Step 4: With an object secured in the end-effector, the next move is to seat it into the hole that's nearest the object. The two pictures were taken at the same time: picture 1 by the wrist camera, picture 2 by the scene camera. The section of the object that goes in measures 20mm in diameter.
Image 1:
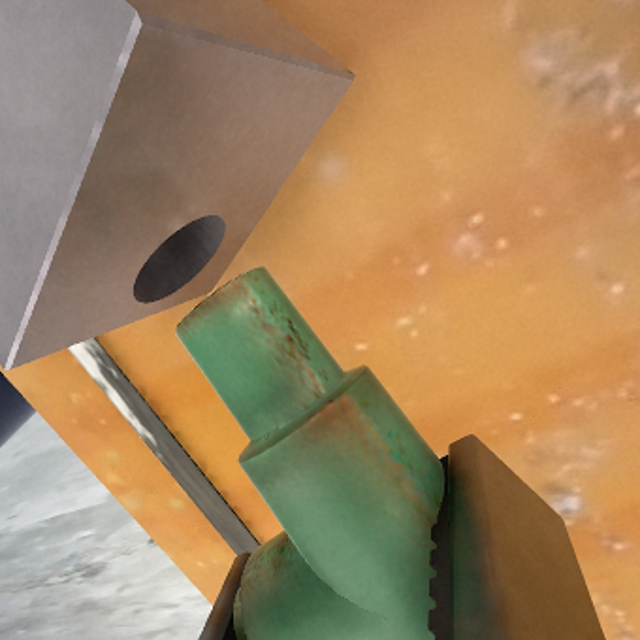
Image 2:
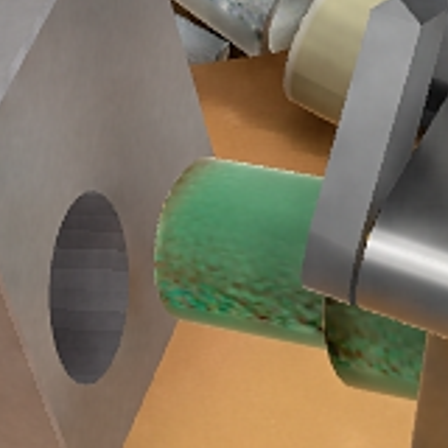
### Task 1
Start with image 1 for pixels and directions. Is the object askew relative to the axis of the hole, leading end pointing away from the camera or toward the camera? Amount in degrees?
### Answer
Toward, 6.4 degrees
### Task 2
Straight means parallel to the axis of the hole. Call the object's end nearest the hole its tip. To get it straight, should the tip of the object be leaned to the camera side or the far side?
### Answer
Lean it 6.4° to the far side.
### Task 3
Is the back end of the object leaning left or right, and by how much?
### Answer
Left, 6.4°
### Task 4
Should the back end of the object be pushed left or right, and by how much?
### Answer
Right, 6.4°
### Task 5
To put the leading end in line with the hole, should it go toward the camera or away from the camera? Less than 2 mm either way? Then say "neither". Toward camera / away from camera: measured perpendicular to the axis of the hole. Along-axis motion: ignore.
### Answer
Away
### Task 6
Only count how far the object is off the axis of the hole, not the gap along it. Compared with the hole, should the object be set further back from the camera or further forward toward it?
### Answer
Further back
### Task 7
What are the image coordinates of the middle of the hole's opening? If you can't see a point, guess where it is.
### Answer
(181, 261)
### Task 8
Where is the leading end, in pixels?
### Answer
(219, 299)
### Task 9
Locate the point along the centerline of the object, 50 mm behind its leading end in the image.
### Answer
(399, 543)
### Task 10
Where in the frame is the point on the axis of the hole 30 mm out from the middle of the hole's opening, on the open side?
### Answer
(285, 373)
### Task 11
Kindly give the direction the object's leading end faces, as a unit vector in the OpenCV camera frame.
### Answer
[-0.59, -0.79, 0.16]
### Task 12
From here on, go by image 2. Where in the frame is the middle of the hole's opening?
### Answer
(90, 288)
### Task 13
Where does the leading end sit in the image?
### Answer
(193, 239)
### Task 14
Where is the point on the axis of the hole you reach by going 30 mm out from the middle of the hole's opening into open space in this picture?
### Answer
(324, 300)
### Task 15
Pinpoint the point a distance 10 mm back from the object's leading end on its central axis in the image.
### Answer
(267, 252)
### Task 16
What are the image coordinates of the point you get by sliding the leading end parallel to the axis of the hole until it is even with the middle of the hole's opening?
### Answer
(91, 234)
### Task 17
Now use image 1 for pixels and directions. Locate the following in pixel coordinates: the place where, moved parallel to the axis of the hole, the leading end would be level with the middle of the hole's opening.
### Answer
(173, 249)
